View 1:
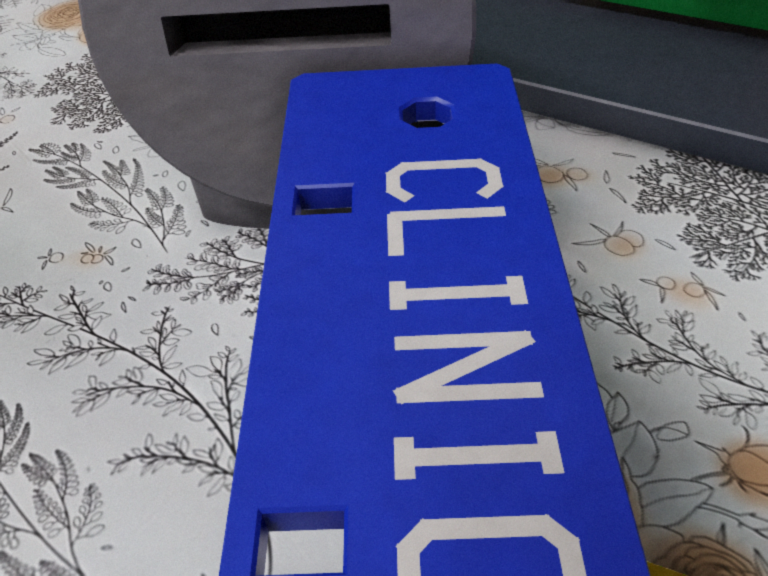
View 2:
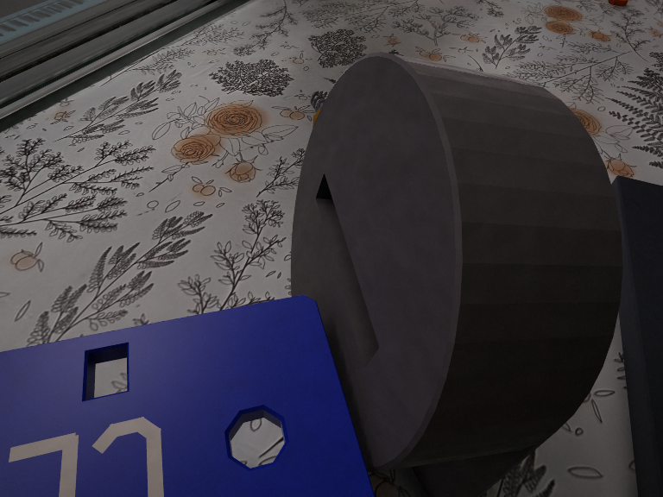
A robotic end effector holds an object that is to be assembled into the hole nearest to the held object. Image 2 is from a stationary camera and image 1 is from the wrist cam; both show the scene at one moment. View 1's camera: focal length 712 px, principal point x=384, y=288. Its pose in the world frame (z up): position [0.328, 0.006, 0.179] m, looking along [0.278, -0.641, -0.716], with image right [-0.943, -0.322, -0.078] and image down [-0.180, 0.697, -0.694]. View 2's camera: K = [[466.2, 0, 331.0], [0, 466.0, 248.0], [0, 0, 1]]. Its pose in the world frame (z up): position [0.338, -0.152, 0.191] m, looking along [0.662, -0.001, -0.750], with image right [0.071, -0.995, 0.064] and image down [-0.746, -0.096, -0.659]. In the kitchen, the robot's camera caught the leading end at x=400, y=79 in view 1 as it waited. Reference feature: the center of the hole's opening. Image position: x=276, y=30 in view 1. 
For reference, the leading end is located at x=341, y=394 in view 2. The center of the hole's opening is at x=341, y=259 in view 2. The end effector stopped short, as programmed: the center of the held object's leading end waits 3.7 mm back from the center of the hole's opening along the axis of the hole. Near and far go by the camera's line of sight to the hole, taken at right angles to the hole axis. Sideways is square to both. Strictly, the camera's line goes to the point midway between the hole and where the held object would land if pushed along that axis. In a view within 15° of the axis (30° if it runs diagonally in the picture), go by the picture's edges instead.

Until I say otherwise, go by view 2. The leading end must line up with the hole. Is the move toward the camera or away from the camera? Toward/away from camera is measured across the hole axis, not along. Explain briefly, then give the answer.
View 2: leading end at x=341, y=394, hole at x=341, y=259
View 1: leading end at x=400, y=79, hole at x=276, y=30
Let g be the gap along the axis, d the offset away from view 2's camera, and s the offset downward in view 2
s ≈ 34.9 mm
In view 2 it looks -0.7 mm out along the axis: 0.93 g + 0.37 d - 0.05 s = -0.7
In view 1 it looks -11.3 mm out along the axis: 0.3 g + 0.93 d - 0.19 s = -11.3
Solving: g = 3.6 mm, d = -6.2 mm
Final answer: Away

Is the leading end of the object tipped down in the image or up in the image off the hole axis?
Up

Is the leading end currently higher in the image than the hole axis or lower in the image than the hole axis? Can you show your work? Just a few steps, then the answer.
Leading end at x=341, y=394, hole at x=341, y=259
Gap along the axis ≈ 3.7 mm
Pushed straight in, it lands at x=355, y=393
Its miss has a component of 134.3 px down in the image
Scale that way ≈ 3.85 px/mm
Offset = 134.3 / 3.85 = 34.9 mm
Final answer: Lower

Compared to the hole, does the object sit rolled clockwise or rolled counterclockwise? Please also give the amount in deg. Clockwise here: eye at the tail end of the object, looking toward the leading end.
1° clockwise

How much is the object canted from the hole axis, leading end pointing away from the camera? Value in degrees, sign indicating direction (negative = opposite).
-9

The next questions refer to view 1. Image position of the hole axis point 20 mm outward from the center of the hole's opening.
x=261, y=51

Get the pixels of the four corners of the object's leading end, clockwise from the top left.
x=297, y=73, x=503, y=62, x=501, y=86, x=300, y=96

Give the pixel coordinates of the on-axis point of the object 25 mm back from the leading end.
x=403, y=132

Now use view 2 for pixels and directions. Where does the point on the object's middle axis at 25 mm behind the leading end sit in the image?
x=240, y=419

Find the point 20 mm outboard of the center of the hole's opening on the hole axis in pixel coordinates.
x=270, y=257

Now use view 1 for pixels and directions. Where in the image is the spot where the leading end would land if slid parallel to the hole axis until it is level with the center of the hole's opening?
x=400, y=75
